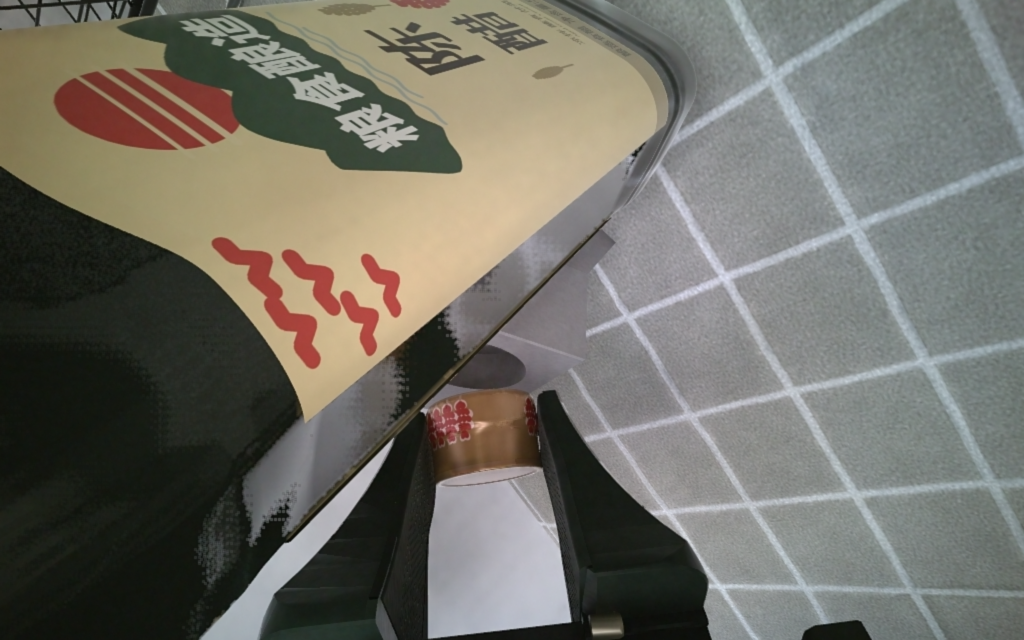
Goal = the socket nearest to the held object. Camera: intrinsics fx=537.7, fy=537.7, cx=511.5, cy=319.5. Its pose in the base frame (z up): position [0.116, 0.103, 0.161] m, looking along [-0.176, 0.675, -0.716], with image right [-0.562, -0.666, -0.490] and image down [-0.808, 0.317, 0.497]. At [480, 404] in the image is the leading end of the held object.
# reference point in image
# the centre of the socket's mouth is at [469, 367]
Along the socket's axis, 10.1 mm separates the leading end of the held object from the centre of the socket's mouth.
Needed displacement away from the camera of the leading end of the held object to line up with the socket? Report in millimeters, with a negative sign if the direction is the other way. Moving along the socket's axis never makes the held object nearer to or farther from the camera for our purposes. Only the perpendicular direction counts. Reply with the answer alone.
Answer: -4.4
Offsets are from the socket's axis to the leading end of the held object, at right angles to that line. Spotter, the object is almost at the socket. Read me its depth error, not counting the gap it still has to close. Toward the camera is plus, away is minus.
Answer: -4.4 mm
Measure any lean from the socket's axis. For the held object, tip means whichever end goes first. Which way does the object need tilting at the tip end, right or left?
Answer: Right
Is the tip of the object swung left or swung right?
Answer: It's swung left.
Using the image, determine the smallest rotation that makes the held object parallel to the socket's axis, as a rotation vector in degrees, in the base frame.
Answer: [-3, 15, -2]
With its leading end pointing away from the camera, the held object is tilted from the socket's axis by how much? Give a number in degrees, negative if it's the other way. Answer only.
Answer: -5
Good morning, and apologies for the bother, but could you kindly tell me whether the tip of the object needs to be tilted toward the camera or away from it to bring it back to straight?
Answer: Away
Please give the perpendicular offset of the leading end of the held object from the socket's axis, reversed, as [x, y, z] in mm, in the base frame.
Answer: [5.3, -0.9, 3.6]
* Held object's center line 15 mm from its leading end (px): [486, 452]
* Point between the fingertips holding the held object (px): [484, 425]
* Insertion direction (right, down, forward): [0.09, -0.86, 0.50]
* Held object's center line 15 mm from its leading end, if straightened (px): [473, 451]
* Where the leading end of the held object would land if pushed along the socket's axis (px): [483, 374]
